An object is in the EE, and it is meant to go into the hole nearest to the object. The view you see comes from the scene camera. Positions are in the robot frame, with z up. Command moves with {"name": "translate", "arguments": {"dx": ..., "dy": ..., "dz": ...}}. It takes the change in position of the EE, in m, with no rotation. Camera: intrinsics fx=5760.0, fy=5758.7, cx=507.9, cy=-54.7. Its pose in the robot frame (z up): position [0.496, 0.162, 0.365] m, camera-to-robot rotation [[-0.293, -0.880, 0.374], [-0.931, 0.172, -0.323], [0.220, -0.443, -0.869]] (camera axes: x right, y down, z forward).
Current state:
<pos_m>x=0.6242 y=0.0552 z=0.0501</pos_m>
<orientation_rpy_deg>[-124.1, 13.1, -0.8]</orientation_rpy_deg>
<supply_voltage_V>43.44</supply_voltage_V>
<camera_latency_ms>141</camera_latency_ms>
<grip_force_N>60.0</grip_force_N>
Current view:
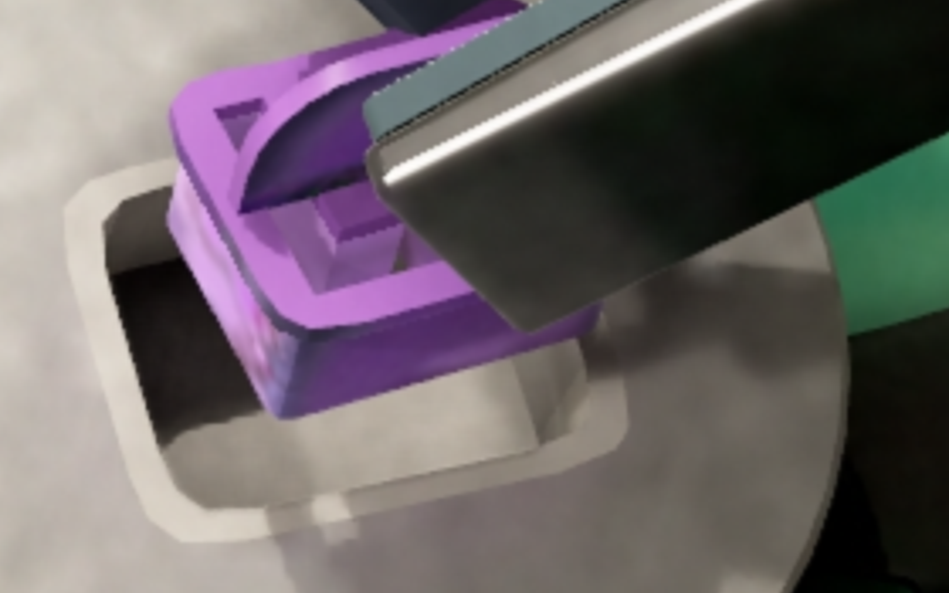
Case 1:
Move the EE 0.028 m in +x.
{"name": "translate", "arguments": {"dx": 0.0280, "dy": 0.0000, "dz": 0.0000}}

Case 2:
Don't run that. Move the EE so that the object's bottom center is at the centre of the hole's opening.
{"name": "translate", "arguments": {"dx": 0.0002, "dy": 0.0007, "dz": -0.0080}}
